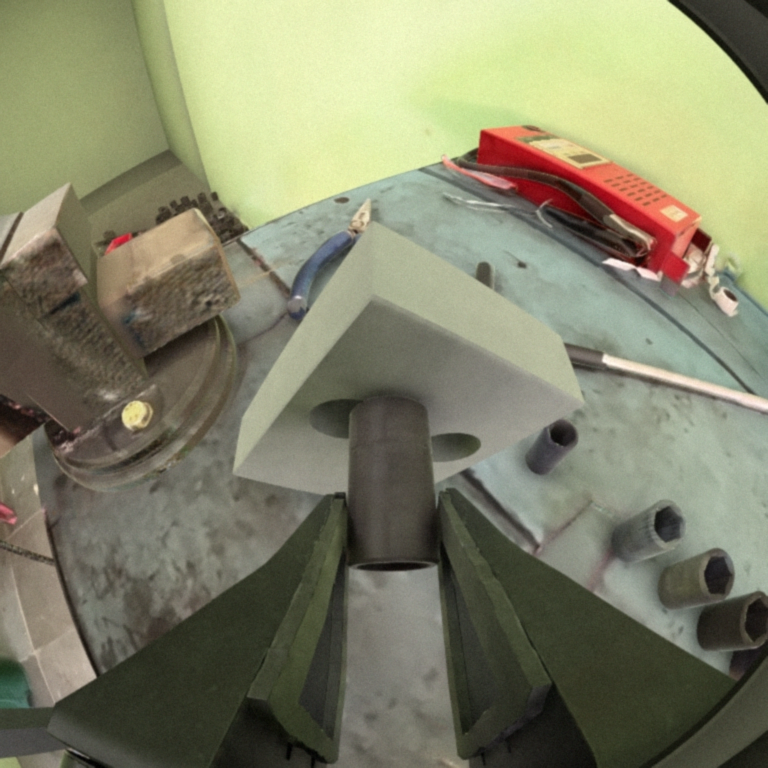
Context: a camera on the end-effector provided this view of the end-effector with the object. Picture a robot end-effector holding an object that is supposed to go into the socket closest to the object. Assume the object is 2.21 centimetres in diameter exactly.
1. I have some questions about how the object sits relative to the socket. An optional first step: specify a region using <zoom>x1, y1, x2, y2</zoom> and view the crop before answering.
<zoom>200, 330, 540, 670</zoom>
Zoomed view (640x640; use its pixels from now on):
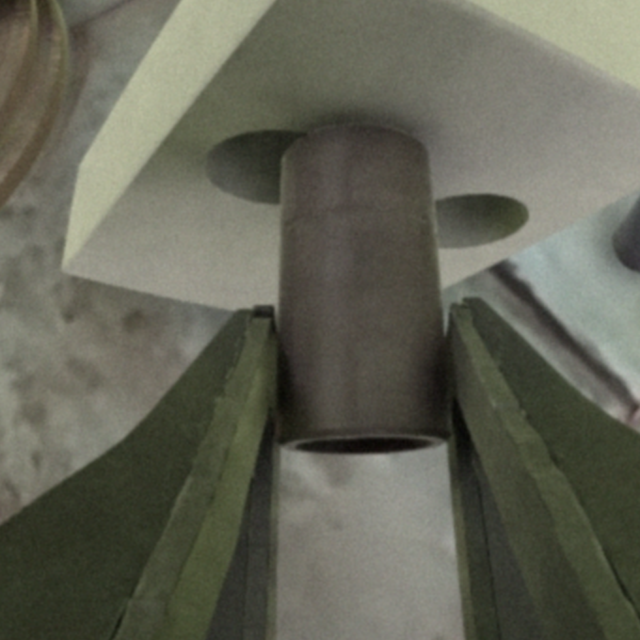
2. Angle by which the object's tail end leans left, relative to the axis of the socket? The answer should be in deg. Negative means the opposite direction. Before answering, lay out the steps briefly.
Leading end at x=355, y=159
30 mm back along its center line: x=361, y=354
If it were straight, that would be at x=362, y=354
The difference has a component of 0.6 px left
At about 7.6 px/mm, that's 0.6 / 7.6 = 0.1 mm
Its tail end leans asin(0.1 / 30) = 0° that way
=> 0
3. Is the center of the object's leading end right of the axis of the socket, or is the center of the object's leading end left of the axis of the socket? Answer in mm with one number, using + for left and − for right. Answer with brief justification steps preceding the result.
Leading end at x=355, y=159, socket at x=279, y=170
Gap along the axis ≈ 1.2 mm
Pushed straight in, it lands at x=355, y=152
Its miss has a component of 76.5 px right
Scale that way ≈ 6.47 px/mm
Offset = 76.5 / 6.47 = 11.8 mm
=> -11.8
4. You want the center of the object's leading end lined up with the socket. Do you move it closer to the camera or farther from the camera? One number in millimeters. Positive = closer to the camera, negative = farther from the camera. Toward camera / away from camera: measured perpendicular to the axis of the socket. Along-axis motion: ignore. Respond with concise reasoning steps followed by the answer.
Leading end at x=355, y=159, socket at x=279, y=170
Gap along the axis ≈ 1.2 mm
Pushed straight in, it lands at x=355, y=152
Its miss has a component of 19.0 px closer to the camera
Scale that way ≈ 3.24 px/mm
Offset = 19.0 / 3.24 = 5.9 mm
=> -5.9
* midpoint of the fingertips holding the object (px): x=360, y=338
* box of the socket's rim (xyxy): [202, 129, 355, 204]
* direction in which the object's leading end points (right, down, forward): [-0.02, -0.82, 0.58]
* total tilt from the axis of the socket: 0 degrees
